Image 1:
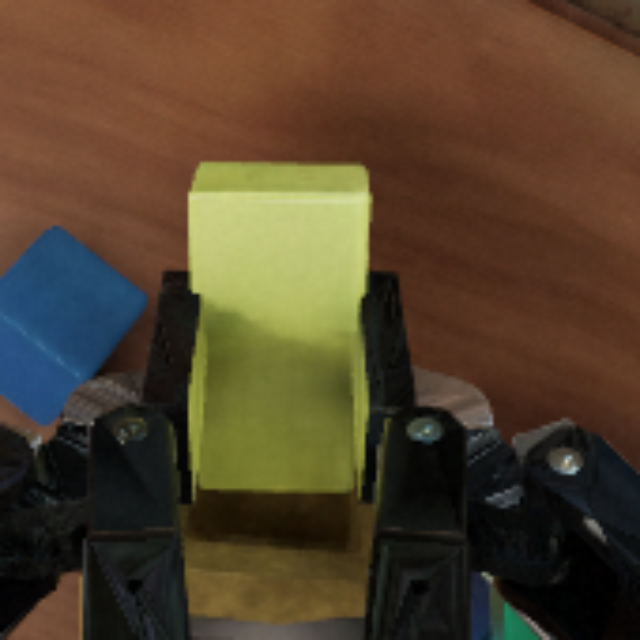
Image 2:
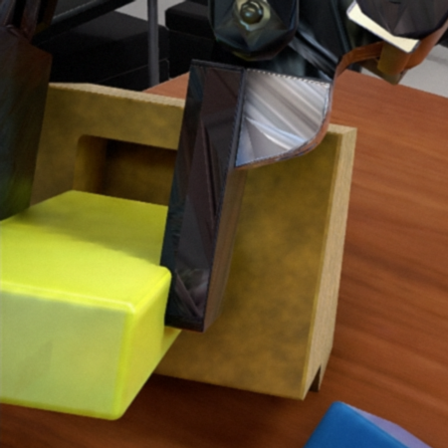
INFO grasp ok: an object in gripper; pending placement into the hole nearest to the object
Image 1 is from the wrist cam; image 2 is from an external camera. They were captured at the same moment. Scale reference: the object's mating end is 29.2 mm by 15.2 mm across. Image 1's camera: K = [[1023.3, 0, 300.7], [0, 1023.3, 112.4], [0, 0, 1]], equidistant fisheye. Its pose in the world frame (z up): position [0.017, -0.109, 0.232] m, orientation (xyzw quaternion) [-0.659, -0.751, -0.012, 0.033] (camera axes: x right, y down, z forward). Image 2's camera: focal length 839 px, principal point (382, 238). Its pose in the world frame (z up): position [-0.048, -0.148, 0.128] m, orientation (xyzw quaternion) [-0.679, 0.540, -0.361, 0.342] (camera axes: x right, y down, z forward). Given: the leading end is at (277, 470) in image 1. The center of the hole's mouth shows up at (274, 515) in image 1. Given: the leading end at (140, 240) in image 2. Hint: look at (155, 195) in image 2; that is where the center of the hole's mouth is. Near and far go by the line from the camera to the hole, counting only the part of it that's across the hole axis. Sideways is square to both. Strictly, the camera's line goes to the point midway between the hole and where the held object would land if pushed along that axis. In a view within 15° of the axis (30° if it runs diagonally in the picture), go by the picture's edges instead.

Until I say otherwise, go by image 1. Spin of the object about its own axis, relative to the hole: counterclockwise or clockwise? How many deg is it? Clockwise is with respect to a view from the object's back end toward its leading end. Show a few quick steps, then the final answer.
Across its leading end, its midline runs from (201, 468) to (353, 471)
Matched to the hole, that would run from (201, 469) to (353, 470)
So it's rolled about 1° clockwise
So: 1° clockwise
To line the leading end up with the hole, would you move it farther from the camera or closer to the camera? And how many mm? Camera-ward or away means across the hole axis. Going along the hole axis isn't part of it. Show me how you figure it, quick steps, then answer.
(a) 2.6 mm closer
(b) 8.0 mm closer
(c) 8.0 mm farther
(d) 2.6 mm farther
Image 1: leading end at (277, 470), hole at (274, 515)
Image 2: leading end at (140, 240), hole at (155, 195)
Let g be the gap along the axis, d the offset away from image 1's camera, and s the offset to the right in image 1
s ≈ -0.6 mm
In image 1 it looks 8.7 mm out along the axis: 0.76 g + 0.64 d = 8.7
In image 2 it looks 7.0 mm across the axis (down is positive): 0.83 d - 0.56 s = 7.0
Solving: g = 4.7 mm, d = 8.0 mm
So: b
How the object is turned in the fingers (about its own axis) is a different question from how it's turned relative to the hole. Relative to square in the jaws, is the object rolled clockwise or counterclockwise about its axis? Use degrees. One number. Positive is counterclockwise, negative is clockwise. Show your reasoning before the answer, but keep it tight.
Across its leading end, its midline runs from (201, 468) to (353, 471)
Square in the fingers, that would run from (201, 468) to (353, 470)
So it's rolled about 0°
So: 0
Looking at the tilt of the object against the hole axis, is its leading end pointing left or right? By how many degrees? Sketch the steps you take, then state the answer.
Leading end at (277, 470)
50 mm back along its center line: (281, 232)
If it were straight, that would be at (311, 236)
The difference has a component of 30.1 px left
At about 5.92 px/mm, that's 30.1 / 5.92 = 5.1 mm
Its back end leans asin(5.1 / 50) = 6° that way, so its leading end points right
So: 6° right
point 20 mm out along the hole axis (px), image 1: (286, 430)
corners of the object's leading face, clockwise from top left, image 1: (204, 445), (351, 448), (356, 495), (198, 492)
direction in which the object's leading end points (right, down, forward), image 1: [-0.02, 0.96, 0.29]
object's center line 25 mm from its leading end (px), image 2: (97, 273)
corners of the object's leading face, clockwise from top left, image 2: (66, 187), (224, 214), (213, 292), (58, 266)
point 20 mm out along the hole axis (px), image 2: (112, 210)
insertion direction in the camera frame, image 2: [0.09, -0.18, 0.98]
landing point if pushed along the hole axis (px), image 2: (149, 236)
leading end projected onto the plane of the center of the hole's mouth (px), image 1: (275, 488)
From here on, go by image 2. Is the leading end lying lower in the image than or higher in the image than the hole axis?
lower
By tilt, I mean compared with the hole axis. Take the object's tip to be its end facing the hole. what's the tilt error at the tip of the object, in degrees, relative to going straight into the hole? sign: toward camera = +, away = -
-5°
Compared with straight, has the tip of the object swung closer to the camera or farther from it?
farther
